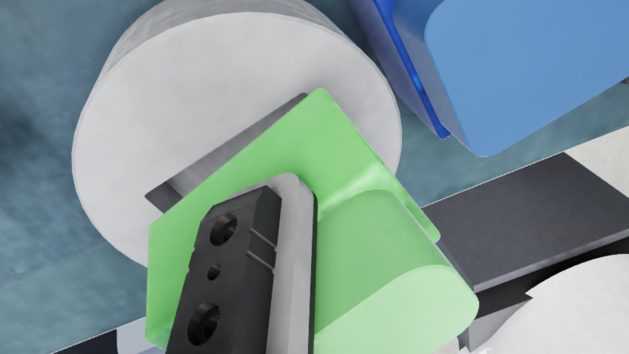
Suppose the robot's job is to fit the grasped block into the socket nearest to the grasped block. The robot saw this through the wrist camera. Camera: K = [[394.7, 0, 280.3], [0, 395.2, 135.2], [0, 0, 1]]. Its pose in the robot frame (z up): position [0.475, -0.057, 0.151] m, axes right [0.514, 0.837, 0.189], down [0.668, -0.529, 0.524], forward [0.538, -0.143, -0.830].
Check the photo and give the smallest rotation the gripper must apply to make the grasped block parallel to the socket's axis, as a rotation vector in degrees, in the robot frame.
[4, -1, 0]
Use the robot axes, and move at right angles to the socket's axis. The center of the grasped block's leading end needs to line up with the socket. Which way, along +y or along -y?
-y
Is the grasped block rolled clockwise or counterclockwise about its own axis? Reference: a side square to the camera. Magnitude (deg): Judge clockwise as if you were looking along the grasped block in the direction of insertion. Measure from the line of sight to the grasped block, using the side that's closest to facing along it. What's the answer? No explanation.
23° counterclockwise
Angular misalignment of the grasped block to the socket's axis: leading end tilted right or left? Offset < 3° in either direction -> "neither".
left
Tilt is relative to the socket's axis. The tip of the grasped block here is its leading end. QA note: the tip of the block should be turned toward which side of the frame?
Right
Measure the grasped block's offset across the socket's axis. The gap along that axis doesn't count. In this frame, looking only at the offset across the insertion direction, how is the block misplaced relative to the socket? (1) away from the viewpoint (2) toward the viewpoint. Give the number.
2
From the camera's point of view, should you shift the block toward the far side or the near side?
The far side
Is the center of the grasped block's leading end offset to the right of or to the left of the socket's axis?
right
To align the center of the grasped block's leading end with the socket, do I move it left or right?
left
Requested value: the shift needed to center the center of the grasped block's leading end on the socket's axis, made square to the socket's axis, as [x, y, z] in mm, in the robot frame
[6.8, -7.5, 0.0]
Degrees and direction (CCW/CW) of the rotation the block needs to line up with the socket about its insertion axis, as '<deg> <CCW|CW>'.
5 CW
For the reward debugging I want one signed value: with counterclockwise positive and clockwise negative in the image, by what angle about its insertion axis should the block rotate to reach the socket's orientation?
-5°
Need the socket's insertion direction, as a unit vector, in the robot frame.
[0.00, 0.00, -1.00]
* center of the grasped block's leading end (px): (265, 188)
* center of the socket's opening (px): (249, 176)
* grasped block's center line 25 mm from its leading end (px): (286, 249)
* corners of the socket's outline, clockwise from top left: (141, 195), (305, 90), (350, 158), (203, 247)
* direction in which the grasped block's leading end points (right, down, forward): [-0.25, -0.50, 0.83]
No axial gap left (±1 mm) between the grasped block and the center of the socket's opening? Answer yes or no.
no
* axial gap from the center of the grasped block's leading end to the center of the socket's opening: 18.6 mm
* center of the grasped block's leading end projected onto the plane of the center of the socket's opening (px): (256, 153)
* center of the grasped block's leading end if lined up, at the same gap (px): (256, 212)
